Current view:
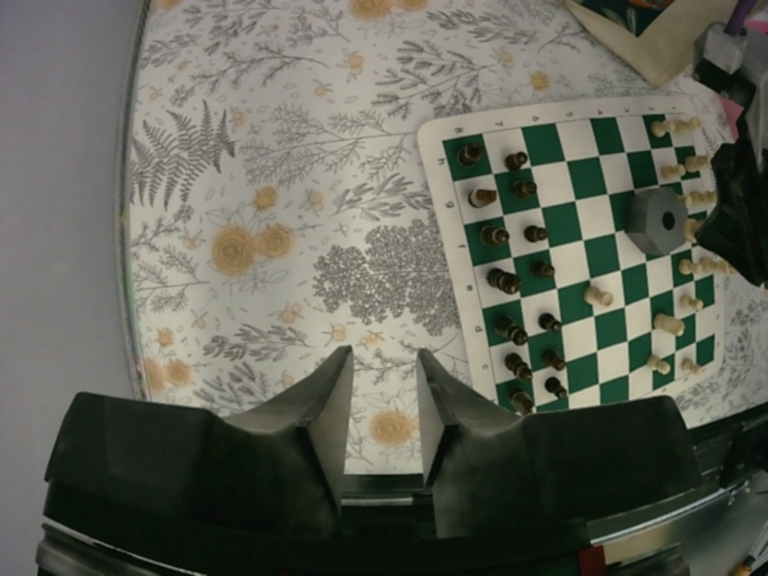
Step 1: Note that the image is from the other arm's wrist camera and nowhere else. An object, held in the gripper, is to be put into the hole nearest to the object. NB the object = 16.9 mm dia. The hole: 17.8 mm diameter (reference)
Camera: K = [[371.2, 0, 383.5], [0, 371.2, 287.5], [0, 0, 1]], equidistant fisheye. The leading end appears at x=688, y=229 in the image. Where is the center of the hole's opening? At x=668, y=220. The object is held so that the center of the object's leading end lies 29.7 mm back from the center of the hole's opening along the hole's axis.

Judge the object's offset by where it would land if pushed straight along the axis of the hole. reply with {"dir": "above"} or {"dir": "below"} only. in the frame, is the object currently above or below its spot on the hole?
{"dir": "below"}

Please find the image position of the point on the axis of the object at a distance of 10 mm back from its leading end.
x=695, y=229

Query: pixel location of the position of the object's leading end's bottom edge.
x=688, y=238

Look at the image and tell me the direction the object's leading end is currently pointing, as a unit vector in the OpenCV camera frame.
[0.01, -0.16, 0.99]

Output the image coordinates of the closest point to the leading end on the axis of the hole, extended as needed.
x=689, y=220

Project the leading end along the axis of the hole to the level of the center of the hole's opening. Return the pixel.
x=667, y=228
